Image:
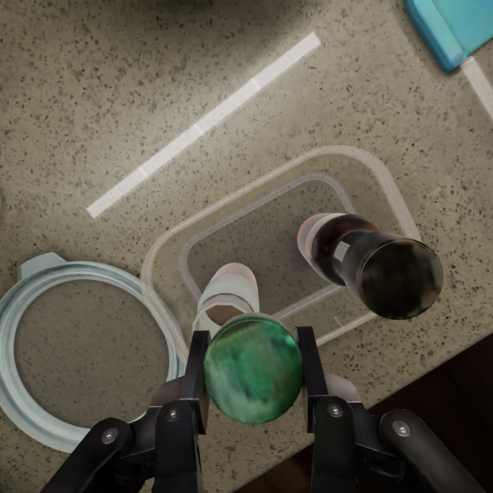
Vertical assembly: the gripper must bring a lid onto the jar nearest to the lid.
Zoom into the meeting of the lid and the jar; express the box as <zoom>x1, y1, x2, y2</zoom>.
<zoom>130, 230, 330, 430</zoom>
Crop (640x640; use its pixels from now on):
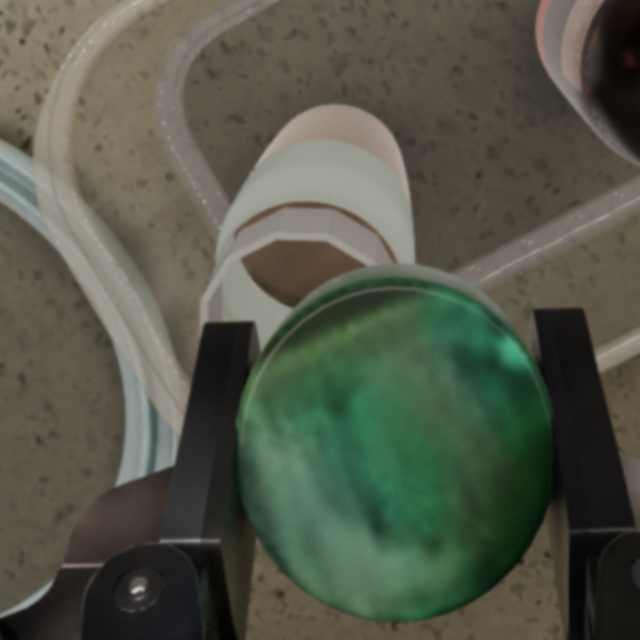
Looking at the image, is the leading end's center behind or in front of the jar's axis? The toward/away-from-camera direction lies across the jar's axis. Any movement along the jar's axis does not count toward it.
in front
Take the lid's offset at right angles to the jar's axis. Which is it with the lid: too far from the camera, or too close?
Too close to the camera, 4.3 mm.
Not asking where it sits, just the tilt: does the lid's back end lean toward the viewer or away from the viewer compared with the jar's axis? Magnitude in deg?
15 degrees toward
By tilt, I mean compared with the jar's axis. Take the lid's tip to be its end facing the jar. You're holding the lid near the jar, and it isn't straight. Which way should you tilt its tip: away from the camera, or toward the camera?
toward
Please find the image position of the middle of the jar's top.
(300, 329)
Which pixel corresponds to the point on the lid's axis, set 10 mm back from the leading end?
(395, 431)
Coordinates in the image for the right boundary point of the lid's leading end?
(545, 435)
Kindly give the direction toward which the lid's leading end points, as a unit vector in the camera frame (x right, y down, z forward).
[0.04, 0.12, 0.99]
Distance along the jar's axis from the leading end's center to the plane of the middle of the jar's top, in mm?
33.1 mm
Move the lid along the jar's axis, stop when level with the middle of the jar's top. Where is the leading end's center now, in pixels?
(398, 319)
